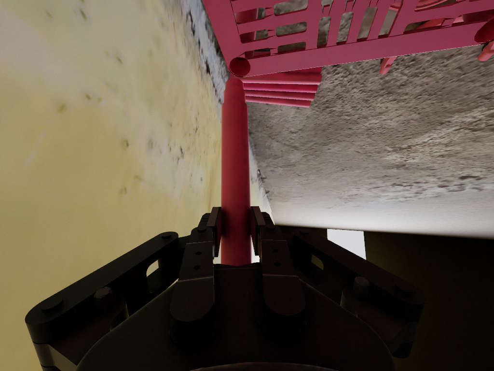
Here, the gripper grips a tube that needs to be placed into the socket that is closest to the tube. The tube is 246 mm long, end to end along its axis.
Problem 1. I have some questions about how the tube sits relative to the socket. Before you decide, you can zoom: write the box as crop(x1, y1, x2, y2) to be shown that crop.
crop(190, 40, 300, 150)
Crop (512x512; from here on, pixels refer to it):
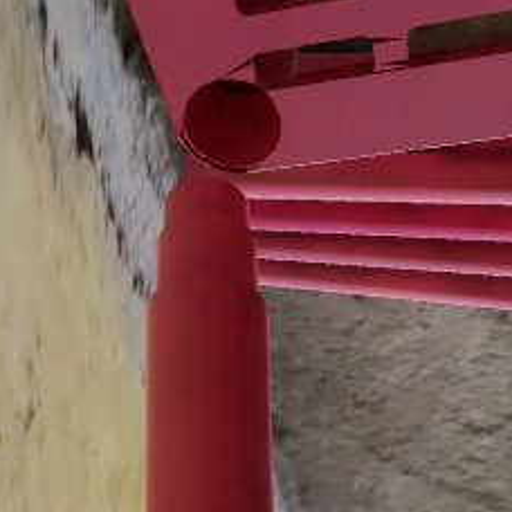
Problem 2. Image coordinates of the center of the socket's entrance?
[232, 124]
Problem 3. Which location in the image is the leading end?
[206, 210]
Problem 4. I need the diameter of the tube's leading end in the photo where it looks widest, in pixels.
86
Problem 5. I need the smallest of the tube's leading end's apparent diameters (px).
62
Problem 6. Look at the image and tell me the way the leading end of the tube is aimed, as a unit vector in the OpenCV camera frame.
[-0.02, -0.98, 0.22]
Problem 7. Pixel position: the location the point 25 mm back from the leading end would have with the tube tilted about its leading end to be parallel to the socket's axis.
[193, 309]
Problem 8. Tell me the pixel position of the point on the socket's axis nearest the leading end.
[221, 210]
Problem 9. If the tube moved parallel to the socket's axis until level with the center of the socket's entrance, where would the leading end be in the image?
[217, 124]
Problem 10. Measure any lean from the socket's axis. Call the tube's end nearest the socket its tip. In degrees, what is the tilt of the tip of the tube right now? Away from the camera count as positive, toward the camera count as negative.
-4°
